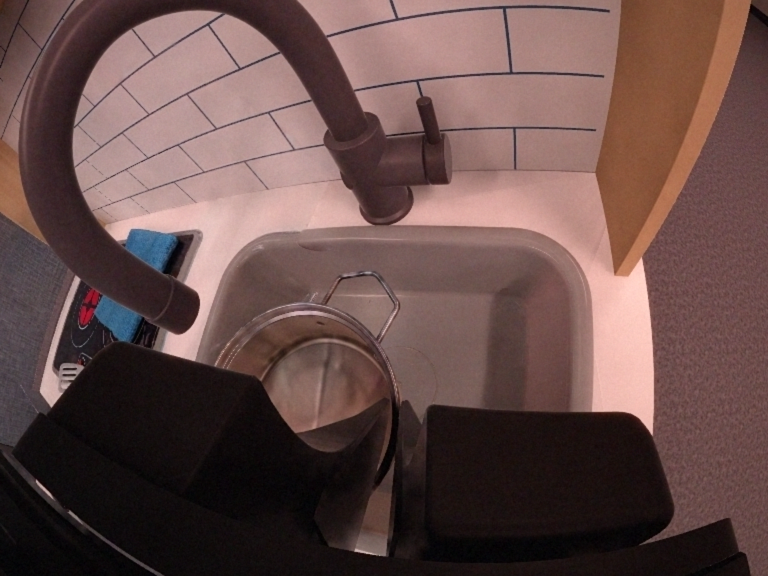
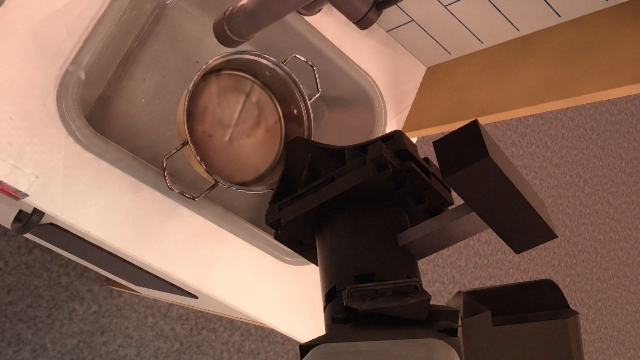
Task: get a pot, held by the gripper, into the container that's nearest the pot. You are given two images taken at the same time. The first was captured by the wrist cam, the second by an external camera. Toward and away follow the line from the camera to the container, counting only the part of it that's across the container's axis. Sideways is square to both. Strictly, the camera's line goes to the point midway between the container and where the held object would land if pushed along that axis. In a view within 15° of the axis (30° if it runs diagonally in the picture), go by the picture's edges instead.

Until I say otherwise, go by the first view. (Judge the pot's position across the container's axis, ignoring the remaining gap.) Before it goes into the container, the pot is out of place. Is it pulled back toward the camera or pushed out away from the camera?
Pushed out
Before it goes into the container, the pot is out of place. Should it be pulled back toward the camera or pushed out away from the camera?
Pulled back
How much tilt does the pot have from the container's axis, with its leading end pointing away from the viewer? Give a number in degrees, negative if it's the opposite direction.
0
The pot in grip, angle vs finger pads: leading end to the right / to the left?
right
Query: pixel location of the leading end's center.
[319, 419]
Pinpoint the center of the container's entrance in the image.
[349, 371]
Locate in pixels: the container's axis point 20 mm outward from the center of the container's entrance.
[332, 362]
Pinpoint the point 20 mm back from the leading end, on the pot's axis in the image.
[298, 415]
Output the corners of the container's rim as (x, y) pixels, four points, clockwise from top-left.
[241, 242], [569, 238], [548, 563], [180, 457]
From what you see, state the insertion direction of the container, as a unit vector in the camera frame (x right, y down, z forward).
[0.30, 0.42, 0.86]
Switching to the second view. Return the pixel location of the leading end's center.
[233, 128]
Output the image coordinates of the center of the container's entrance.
[251, 104]
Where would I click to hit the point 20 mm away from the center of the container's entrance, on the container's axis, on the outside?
[263, 99]
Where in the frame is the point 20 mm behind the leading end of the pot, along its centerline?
[245, 124]
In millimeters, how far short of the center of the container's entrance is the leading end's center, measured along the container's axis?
8.4 mm
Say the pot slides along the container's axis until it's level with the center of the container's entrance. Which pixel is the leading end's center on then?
[228, 130]
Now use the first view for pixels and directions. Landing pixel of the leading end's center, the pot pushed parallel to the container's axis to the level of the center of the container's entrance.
[327, 420]
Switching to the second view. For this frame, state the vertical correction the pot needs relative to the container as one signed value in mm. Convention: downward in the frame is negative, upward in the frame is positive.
+11.7 mm
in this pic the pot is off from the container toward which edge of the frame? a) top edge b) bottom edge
b
